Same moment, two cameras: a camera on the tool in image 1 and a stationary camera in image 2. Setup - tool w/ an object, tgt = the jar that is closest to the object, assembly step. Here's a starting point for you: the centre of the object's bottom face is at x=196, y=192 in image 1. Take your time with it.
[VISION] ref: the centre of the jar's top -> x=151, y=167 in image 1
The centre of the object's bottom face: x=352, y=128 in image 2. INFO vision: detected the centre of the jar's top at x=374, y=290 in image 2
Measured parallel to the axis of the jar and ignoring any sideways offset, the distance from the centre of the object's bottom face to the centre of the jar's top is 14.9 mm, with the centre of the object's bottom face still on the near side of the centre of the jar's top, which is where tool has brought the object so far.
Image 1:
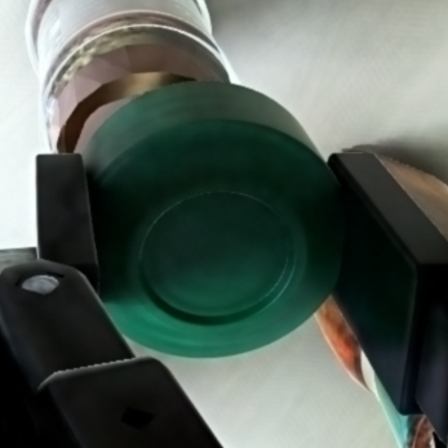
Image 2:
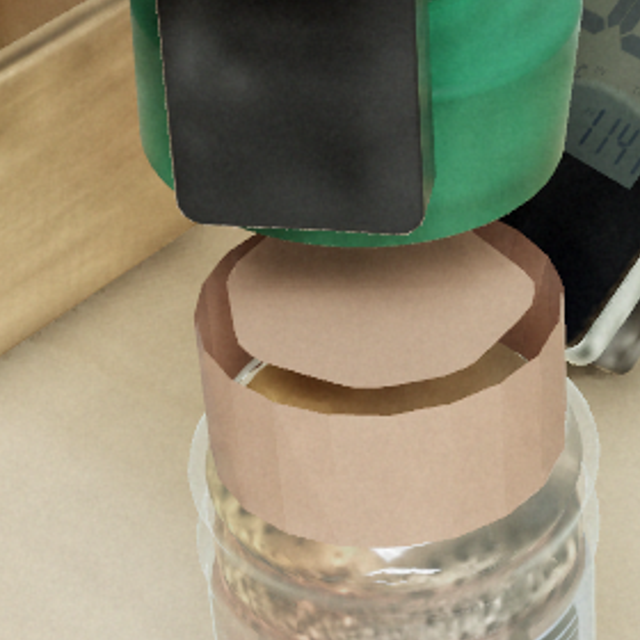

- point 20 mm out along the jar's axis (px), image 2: x=361, y=113
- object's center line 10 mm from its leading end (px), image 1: x=206, y=225

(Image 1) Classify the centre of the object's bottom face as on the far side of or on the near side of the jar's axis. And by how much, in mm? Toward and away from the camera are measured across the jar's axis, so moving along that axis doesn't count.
0.5 mm to the near side
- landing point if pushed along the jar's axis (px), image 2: x=361, y=256
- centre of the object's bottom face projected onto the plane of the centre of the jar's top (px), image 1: x=183, y=155
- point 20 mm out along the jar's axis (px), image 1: x=165, y=219

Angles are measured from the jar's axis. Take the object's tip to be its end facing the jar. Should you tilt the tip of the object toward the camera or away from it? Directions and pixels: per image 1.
away

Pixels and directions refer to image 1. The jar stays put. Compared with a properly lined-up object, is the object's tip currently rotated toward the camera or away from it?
The tip is rotated 5° toward the camera.

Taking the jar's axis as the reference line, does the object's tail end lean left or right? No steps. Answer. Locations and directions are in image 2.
right
